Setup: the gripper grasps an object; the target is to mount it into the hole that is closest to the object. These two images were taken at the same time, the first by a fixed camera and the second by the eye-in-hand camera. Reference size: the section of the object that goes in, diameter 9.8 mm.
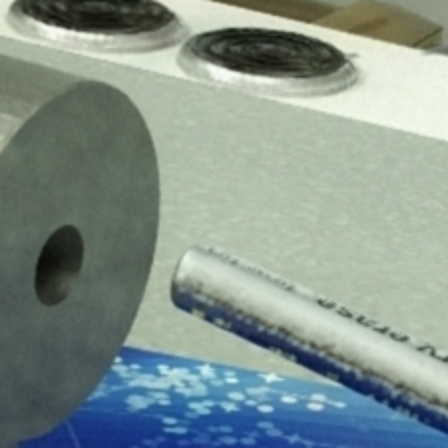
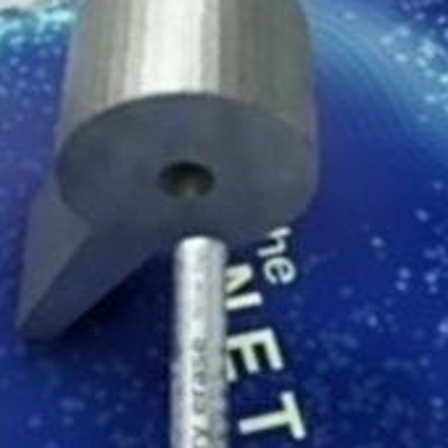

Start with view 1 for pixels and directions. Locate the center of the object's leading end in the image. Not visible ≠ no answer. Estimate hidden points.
(187, 272)
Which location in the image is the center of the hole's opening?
(59, 265)
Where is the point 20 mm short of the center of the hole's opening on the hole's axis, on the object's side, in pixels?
(179, 304)
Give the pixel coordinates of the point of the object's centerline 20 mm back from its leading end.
(310, 330)
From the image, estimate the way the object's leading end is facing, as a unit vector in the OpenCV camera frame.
[-0.85, -0.40, 0.35]
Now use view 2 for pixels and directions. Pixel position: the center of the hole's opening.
(185, 180)
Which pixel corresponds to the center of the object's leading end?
(200, 247)
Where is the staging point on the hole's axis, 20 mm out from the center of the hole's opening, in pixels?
(183, 262)
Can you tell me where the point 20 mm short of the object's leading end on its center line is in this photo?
(199, 347)
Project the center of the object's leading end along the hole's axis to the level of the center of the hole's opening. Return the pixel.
(202, 170)
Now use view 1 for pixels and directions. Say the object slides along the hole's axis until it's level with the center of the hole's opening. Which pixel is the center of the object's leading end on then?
(73, 237)
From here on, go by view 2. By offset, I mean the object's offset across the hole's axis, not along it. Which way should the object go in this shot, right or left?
It should go left.
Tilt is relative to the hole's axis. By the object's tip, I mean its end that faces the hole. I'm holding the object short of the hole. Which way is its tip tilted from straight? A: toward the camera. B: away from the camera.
A
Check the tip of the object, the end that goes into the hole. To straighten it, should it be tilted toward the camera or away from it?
Away from it
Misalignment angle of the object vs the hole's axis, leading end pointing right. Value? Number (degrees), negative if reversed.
-1
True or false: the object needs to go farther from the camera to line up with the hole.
True
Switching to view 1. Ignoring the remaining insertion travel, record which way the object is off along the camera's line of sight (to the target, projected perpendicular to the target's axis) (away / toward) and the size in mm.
Away, 1.5 mm
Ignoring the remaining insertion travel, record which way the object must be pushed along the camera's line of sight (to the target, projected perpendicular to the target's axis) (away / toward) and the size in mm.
Toward, 1.5 mm
